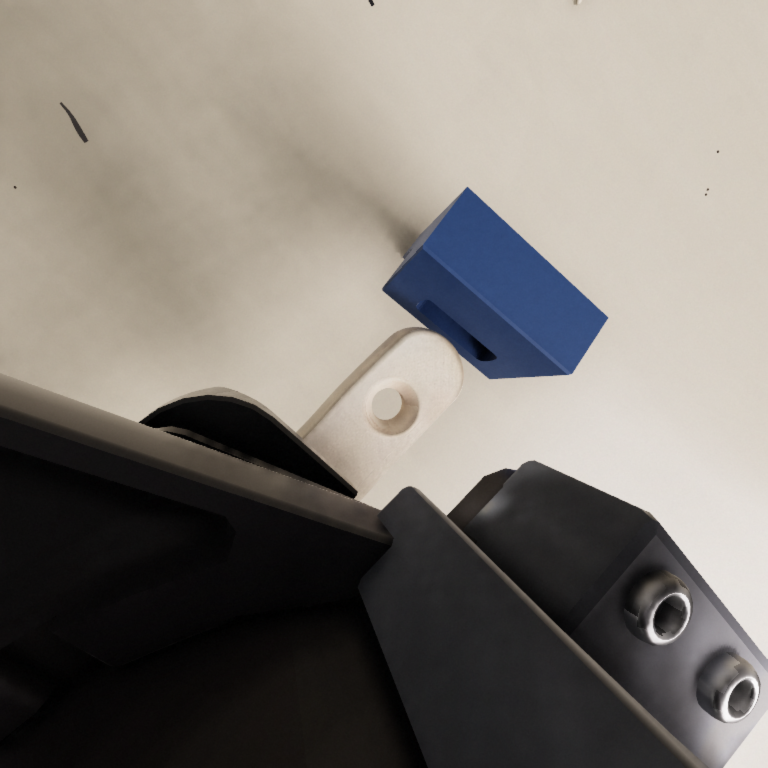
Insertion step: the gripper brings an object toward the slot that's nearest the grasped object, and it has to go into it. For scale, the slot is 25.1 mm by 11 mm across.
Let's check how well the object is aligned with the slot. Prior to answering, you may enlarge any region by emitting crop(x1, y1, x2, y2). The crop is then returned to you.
crop(280, 290, 570, 580)
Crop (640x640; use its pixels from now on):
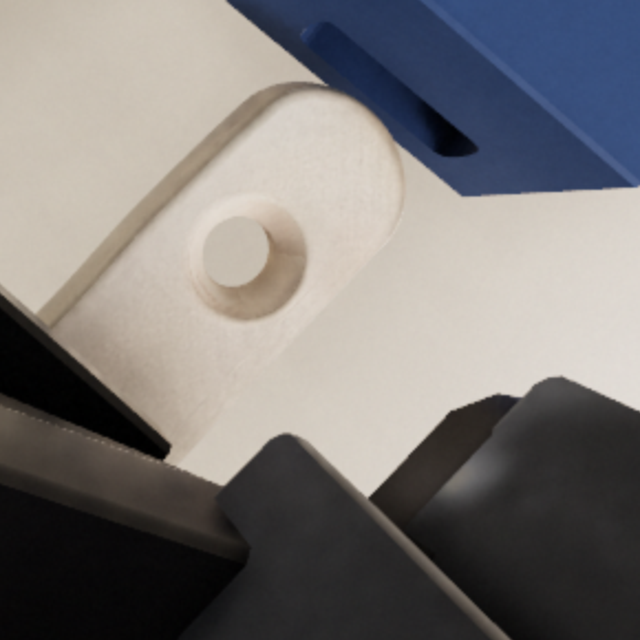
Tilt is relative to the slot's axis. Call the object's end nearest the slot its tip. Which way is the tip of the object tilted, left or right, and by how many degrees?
Right, 9 degrees
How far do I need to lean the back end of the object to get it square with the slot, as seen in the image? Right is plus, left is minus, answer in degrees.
9°
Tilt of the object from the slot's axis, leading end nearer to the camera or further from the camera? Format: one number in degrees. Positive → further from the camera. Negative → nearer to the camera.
-2
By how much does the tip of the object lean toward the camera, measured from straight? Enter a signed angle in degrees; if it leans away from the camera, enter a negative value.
2°
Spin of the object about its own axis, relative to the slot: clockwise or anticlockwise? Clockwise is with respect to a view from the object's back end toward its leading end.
Clockwise
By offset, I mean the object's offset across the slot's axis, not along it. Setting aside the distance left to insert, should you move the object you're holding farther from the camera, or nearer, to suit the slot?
Nearer
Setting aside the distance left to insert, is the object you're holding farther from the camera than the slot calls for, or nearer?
Farther
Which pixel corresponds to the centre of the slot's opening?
[387, 92]
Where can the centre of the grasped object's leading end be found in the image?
[369, 117]
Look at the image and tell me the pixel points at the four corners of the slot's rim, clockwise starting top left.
[294, 35], [324, 16], [486, 153], [442, 159]
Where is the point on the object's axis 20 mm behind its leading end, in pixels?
[255, 232]
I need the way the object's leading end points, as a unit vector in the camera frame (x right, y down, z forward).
[0.70, -0.70, 0.11]
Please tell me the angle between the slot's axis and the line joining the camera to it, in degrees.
70
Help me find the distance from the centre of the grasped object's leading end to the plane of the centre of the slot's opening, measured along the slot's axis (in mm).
3
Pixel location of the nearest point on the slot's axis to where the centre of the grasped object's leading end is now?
[373, 112]
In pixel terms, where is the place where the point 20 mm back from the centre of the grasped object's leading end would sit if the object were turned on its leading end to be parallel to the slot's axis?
[275, 248]
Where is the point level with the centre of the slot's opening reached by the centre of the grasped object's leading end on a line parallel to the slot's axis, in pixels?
[383, 97]
